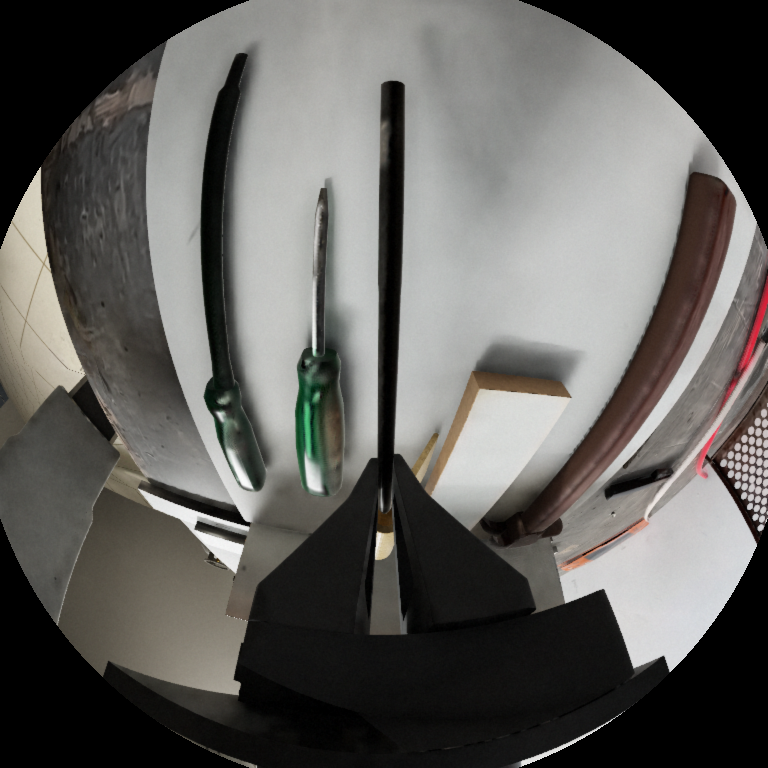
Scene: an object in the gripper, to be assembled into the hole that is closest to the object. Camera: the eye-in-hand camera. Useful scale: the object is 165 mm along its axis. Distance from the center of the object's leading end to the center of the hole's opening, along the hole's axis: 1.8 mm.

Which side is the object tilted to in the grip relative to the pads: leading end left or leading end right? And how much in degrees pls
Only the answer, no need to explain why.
0°
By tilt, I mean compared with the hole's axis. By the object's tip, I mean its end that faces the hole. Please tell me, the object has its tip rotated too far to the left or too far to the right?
Too far to the right.
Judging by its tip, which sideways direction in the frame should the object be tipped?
Left
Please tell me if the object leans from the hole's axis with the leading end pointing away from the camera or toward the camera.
Toward
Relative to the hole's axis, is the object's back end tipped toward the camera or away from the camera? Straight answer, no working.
Away
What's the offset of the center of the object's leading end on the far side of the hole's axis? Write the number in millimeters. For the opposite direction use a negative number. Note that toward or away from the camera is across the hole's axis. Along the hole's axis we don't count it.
+1.4
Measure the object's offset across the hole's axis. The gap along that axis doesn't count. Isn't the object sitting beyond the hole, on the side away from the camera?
Yes
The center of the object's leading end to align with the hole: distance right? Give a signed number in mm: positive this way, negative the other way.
+0.9
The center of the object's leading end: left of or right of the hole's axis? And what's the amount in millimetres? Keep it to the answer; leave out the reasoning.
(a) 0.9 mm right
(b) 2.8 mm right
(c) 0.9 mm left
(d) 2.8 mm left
c
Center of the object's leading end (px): (384, 512)
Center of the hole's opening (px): (385, 517)
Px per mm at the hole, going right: 2.1
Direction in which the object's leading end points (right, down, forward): [-0.01, 0.88, 0.47]
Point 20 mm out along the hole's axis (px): (389, 497)
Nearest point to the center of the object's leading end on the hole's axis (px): (385, 515)
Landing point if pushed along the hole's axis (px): (383, 514)
